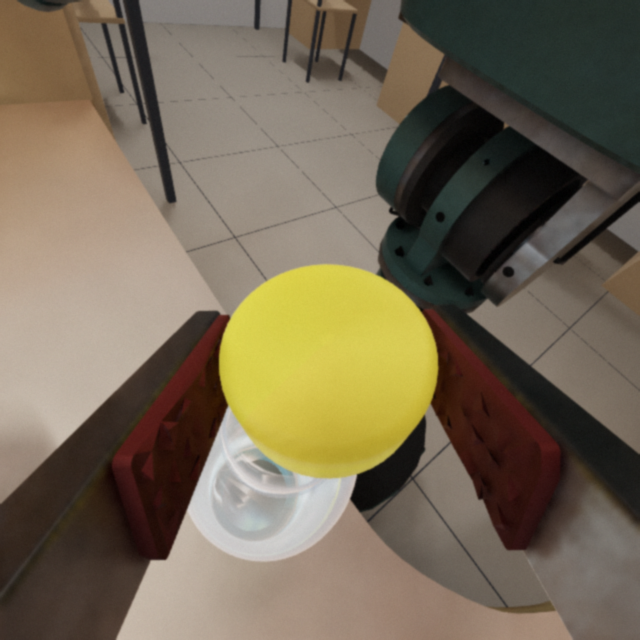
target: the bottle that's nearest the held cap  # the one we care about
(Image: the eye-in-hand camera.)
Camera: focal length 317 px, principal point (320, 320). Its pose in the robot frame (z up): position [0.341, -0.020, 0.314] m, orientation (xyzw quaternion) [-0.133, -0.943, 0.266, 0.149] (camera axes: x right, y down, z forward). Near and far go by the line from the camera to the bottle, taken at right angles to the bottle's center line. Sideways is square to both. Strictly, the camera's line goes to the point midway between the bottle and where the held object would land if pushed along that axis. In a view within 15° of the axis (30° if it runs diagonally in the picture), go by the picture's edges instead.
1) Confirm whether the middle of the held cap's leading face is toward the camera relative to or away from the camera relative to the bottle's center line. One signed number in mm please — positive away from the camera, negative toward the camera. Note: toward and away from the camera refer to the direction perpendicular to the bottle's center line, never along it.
4
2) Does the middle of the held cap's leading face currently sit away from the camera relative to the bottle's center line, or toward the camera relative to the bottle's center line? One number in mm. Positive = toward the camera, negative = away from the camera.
-4
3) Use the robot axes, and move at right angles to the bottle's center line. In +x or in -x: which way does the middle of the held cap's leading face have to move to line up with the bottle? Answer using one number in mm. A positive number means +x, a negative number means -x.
5
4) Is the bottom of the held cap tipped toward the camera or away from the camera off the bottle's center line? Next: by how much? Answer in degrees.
away, 6 degrees
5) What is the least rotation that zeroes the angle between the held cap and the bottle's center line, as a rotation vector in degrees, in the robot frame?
[-3, -12, 0]
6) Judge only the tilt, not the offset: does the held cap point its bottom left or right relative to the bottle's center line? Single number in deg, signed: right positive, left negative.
11
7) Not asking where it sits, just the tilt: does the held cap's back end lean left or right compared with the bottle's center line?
left
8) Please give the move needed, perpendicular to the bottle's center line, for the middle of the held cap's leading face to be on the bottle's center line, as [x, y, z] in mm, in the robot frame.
[5.4, -0.2, 0.0]
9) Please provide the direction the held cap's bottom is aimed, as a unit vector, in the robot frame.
[-0.20, 0.06, -0.98]
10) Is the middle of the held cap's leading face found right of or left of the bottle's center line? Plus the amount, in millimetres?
right, 4 mm
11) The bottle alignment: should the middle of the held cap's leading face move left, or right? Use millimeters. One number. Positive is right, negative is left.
-4
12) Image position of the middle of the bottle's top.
(293, 407)
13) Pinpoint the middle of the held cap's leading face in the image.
(326, 378)
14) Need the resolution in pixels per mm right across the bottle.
3.8
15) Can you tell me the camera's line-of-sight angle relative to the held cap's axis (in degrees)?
22 degrees
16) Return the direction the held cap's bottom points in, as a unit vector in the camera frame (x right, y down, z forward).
[0.00, 0.54, 0.84]
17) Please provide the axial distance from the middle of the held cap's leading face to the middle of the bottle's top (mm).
17 mm
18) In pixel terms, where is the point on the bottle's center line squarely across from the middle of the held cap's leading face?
(303, 383)
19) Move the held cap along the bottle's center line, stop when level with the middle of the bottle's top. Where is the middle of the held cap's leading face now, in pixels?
(312, 403)
